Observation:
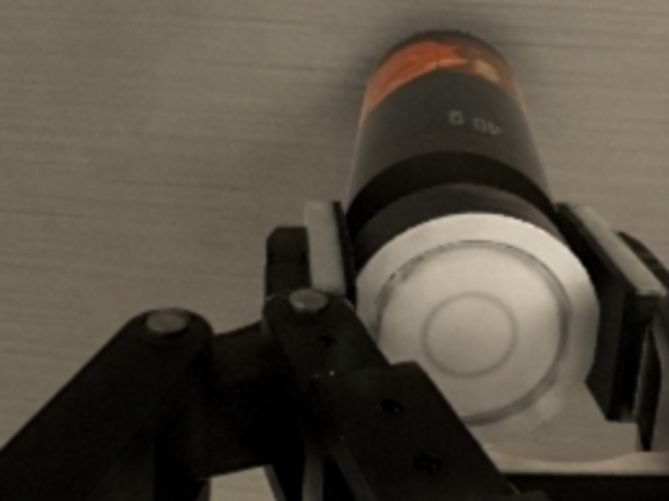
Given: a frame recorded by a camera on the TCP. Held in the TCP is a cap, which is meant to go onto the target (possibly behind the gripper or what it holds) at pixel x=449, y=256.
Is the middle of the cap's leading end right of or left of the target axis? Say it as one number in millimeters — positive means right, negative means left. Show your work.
Leading end at [454, 297], target at [449, 256]
Gap along the axis ≈ 9.8 mm
Pushed straight on, it lands at [453, 268]
Its miss has a component of 2.7 px right
Scale that way ≈ 5.71 px/mm
Offset = 2.7 / 5.71 = 0.5 mm
=> 0.5
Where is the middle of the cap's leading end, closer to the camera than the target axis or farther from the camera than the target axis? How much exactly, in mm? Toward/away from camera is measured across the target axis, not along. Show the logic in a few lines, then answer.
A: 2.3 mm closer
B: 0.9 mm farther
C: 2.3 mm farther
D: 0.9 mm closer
Leading end at [454, 297], target at [449, 256]
Gap along the axis ≈ 9.8 mm
Pushed straight on, it lands at [453, 268]
Its miss has a component of 11.5 px farther from the camera
Scale that way ≈ 4.99 px/mm
Offset = 11.5 / 4.99 = 2.3 mm
=> C
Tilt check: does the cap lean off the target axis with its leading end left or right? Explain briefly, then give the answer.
Leading end at [454, 297]
10 mm back along its center line: [466, 327]
If it were straight, that would be at [457, 330]
The difference has a component of 9.6 px right
At about 6.44 px/mm, that's 9.6 / 6.44 = 1.5 mm
Its rear end leans asin(1.5 / 10) = 9° that way, so its leading end points left
=> Left
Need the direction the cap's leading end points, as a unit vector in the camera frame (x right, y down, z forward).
[-0.01, -0.28, 0.96]
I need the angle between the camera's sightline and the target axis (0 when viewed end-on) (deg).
29°
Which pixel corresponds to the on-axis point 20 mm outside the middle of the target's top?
[453, 318]
